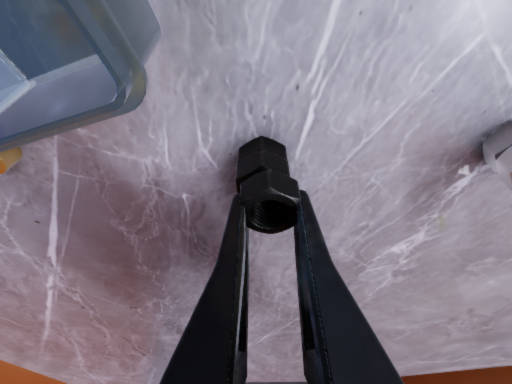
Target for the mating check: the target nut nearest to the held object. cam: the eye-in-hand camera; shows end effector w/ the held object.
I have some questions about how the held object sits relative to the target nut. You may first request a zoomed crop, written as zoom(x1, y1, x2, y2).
zoom(230, 120, 350, 240)
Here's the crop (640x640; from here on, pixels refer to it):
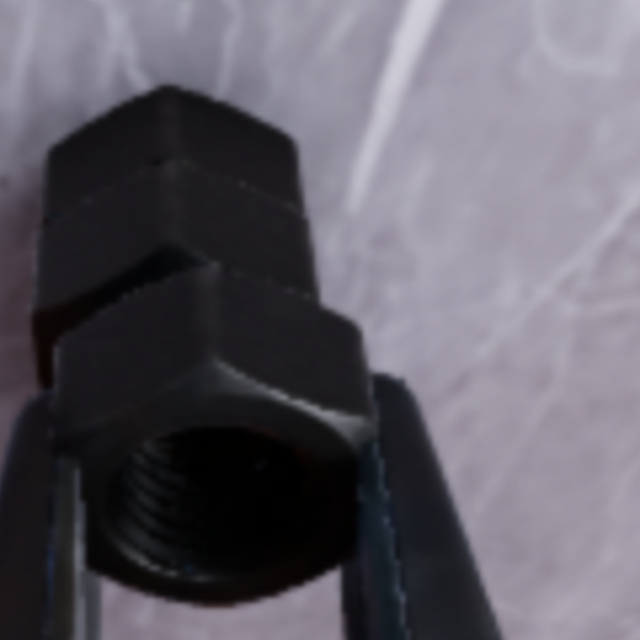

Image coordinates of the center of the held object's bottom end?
(211, 387)

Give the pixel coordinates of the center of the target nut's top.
(179, 377)

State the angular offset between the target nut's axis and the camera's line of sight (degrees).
43

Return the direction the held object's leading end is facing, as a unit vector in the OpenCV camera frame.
[0.00, -0.68, 0.74]

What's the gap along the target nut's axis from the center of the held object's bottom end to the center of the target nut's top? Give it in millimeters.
3.6 mm

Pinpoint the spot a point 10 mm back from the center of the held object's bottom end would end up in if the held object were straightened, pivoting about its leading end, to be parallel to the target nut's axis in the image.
(216, 479)

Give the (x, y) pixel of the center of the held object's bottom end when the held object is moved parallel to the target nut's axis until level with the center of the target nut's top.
(209, 357)

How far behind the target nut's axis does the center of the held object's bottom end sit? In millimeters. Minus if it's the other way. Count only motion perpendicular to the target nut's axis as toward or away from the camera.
-2.1

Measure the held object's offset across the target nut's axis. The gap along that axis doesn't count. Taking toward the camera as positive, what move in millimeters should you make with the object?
-2.1 mm
